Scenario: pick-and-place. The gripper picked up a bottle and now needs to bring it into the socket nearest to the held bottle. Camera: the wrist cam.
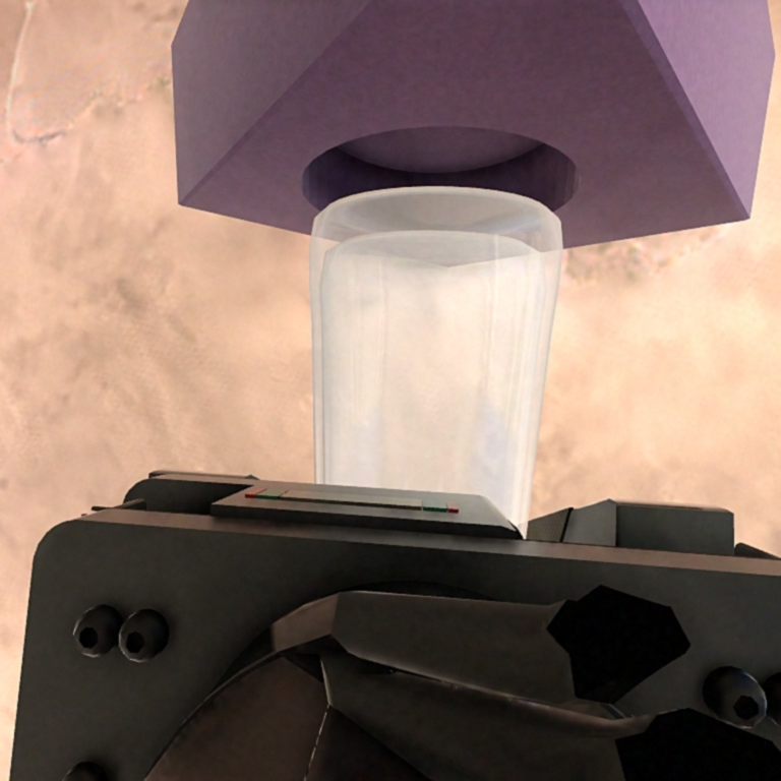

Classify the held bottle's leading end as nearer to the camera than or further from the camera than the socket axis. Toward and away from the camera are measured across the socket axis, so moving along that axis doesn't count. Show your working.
Leading end at (434, 219), socket at (434, 200)
Gap along the axis ≈ 4.2 mm
Pushed straight in, it lands at (434, 204)
Its miss has a component of 4.5 px further from the camera
Scale that way ≈ 1.28 px/mm
Offset = 4.5 / 1.28 = 3.5 mm
Final answer: Further

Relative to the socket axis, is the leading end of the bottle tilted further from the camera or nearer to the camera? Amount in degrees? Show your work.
If it were straight, the bottle would be seen about 73° from end-on
It's seen about 78° from end-on
Its tail end leans 78 - 73 = 5° further from the camera, so its leading end points nearer to the camera
Final answer: Nearer, 5 deg

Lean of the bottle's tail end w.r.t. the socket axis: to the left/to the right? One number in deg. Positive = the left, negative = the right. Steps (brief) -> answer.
Leading end at (434, 219)
50 mm back along its center line: (425, 387)
If it were straight, that would be at (426, 389)
The difference has a component of 1.6 px to the left
At about 3.18 px/mm, that's 1.6 / 3.18 = 0.5 mm
Its tail end leans asin(0.5 / 50) = 1° that way, so its leading end points to the right
Final answer: 1

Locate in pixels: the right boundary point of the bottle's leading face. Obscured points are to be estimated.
(550, 221)

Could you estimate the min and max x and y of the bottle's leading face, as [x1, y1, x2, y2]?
[320, 183, 555, 239]

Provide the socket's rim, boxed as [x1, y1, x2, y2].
[301, 126, 579, 236]

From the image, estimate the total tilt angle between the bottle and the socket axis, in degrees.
5 deg
